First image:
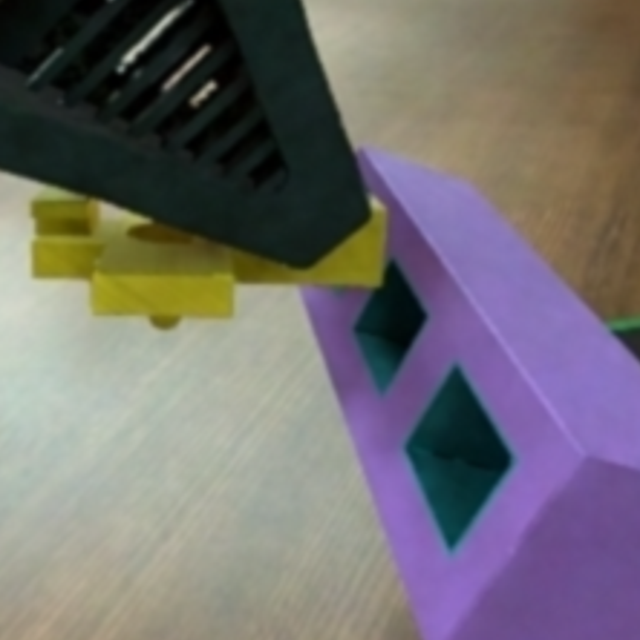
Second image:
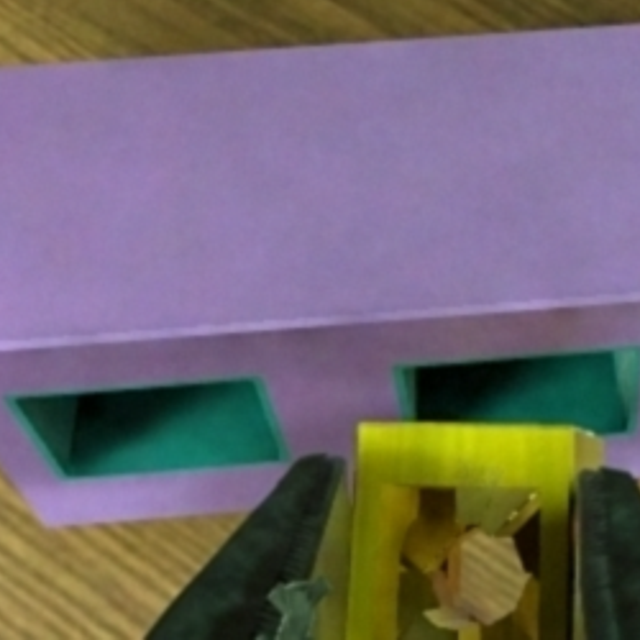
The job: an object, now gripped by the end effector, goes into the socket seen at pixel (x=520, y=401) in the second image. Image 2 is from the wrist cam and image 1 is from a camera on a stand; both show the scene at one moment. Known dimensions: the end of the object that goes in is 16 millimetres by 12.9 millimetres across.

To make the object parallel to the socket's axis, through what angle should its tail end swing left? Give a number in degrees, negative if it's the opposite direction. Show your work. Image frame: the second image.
Leading end at (485, 429)
10 mm back along its center line: (480, 572)
If it were straight, that would be at (493, 563)
The difference has a component of 14.7 px left
At about 13.95 px/mm, that's 14.7 / 13.95 = 1.1 mm
Its tail end leans asin(1.1 / 10) = 6° that way, so its leading end points right
So: -6
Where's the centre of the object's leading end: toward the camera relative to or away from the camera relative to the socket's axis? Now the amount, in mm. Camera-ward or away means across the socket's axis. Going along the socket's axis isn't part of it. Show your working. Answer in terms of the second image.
The second image: leading end at (485, 429), socket at (520, 401)
The first image: leading end at (375, 236), socket at (387, 323)
Let g be the gap along the axis, d the offset away from the second image's camera, and s the offset to the right in the second image
s ≈ -3.0 mm
In the second image it looks 1.8 mm out along the axis: 0.91 g + 0.42 d + 0.01 s = 1.8
In the first image it looks -13.5 mm across the axis (down is positive): 0.89 d + 0.46 s = -13.5
Solving: g = 8.3 mm, d = -13.6 mm
So: toward, 13.6 mm
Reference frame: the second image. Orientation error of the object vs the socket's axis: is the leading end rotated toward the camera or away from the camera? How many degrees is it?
toward, 21°
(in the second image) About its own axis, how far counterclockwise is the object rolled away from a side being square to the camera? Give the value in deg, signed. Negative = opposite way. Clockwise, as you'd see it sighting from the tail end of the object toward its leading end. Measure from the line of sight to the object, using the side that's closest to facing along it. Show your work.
Across its leading end, its midline runs from (384, 428) to (590, 430)
Square to the camera, that would run from (379, 426) to (591, 432)
So it's rolled about 14° counterclockwise
So: 14
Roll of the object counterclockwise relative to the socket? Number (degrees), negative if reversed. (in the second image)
12
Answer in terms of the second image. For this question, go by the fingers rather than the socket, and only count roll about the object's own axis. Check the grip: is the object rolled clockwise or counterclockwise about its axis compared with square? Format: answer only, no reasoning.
counterclockwise
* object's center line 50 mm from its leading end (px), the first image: (77, 228)
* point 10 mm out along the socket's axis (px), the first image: (336, 308)
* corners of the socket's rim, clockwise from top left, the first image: (392, 257), (428, 317), (382, 395), (353, 329)
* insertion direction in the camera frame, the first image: [0.92, 0.30, 0.24]
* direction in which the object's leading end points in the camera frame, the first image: [1.00, 0.02, 0.00]
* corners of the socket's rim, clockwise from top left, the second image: (401, 367), (635, 349), (627, 432), (416, 449)
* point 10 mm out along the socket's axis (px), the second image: (529, 515)
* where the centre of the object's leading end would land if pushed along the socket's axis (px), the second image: (479, 330)
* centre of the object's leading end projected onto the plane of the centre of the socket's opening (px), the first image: (418, 250)
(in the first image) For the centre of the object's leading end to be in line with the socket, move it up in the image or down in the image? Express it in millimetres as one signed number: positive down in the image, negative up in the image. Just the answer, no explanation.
13.6
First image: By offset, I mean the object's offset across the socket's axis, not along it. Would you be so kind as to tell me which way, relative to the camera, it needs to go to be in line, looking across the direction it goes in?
Away from the camera
